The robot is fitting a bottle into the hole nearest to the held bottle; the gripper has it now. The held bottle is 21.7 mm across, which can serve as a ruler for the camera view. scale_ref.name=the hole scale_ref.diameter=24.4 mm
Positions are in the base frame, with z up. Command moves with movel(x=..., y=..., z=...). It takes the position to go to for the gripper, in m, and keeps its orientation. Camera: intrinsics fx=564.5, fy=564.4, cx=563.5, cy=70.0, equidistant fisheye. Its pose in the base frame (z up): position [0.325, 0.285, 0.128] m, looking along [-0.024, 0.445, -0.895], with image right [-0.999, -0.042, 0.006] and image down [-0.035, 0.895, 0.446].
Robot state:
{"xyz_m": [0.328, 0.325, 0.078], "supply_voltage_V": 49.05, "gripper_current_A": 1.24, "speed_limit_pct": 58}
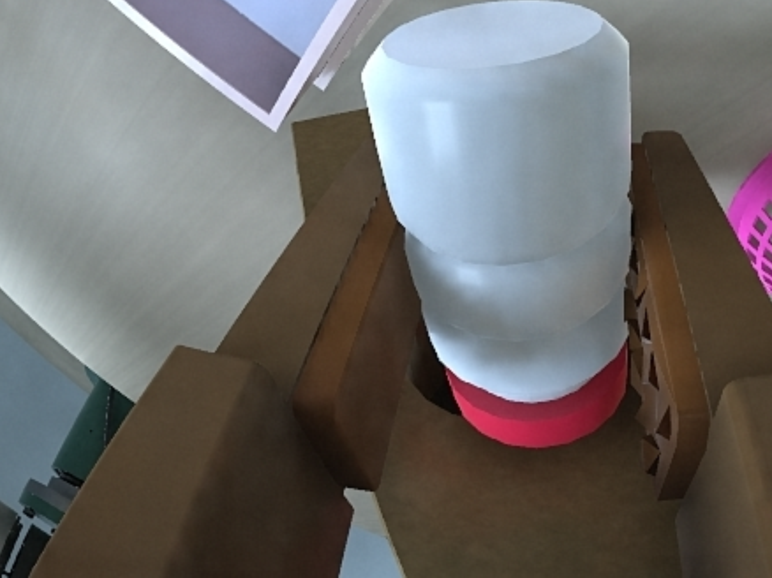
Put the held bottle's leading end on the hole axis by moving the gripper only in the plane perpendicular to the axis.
movel(x=0.335, y=0.325, z=0.070)
